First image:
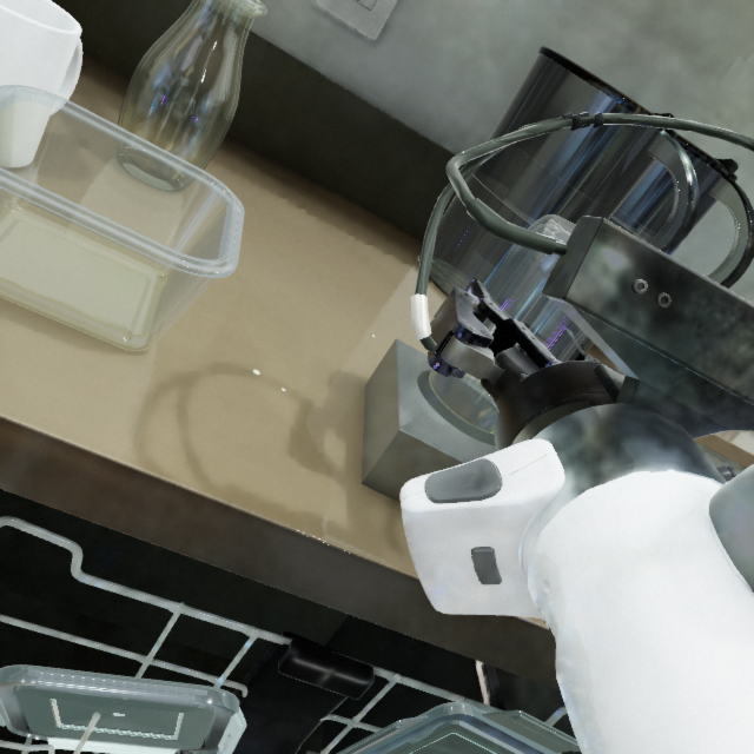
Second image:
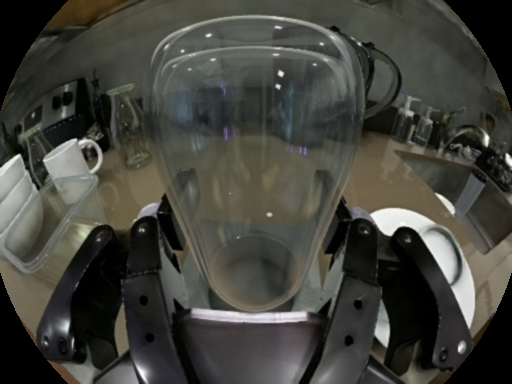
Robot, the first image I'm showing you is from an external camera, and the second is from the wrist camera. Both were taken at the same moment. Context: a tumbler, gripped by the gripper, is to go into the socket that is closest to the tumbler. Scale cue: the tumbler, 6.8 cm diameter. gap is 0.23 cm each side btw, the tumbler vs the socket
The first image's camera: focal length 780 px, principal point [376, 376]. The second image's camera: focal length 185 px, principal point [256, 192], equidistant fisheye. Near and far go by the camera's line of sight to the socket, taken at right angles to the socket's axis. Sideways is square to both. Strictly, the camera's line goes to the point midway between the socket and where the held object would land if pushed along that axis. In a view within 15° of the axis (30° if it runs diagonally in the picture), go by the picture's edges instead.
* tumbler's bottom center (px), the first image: [469, 402]
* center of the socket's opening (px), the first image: [465, 406]
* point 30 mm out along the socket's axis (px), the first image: [491, 371]
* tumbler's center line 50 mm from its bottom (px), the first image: [513, 341]
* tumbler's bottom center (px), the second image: [255, 268]
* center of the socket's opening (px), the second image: [250, 276]
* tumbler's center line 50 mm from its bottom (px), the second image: [254, 220]
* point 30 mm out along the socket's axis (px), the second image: [250, 253]
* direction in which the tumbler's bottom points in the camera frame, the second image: [0.00, 0.78, 0.63]
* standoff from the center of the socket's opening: 0.2 cm
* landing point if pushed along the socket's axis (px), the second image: [255, 270]
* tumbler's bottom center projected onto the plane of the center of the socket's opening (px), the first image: [467, 404]
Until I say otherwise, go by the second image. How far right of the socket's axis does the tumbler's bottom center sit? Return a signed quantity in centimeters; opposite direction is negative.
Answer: 0.3
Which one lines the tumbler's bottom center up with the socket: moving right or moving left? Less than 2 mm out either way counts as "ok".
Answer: left
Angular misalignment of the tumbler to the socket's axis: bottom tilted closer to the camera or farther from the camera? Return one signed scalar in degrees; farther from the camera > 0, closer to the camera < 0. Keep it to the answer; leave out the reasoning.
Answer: 0
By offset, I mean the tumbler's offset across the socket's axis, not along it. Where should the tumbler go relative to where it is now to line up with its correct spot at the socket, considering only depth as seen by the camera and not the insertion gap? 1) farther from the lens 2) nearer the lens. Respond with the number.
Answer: 2
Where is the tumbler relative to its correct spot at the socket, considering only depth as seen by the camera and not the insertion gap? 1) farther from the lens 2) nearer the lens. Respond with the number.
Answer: 1
